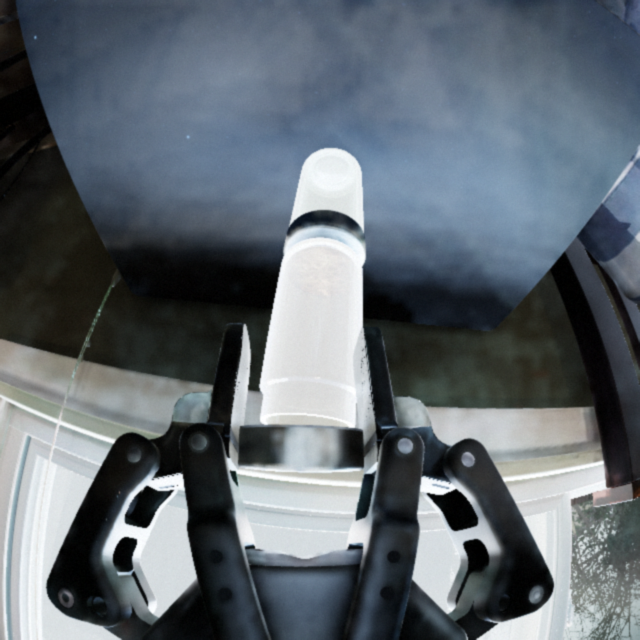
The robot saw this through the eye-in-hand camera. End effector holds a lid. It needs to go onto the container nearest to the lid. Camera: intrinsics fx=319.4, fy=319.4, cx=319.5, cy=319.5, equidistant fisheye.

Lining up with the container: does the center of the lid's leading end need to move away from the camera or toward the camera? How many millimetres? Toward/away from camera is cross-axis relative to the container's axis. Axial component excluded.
away, 16.7 mm
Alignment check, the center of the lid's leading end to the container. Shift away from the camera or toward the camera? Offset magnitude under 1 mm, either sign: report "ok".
away
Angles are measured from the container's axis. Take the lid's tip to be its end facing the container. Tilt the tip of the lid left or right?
Right
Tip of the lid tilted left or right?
Left
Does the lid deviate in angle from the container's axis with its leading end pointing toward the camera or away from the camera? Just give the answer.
toward
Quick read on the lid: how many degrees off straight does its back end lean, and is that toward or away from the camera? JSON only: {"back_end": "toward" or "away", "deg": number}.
{"back_end": "away", "deg": 7}
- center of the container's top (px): (307, 426)
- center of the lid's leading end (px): (300, 431)
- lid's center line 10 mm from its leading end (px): (300, 459)
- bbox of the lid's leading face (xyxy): [237, 424, 364, 436]
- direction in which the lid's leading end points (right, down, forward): [0.01, -0.90, 0.43]
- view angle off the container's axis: 77 deg
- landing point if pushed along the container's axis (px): (302, 414)
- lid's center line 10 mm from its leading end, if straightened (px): (297, 459)
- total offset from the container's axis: 16.9 mm
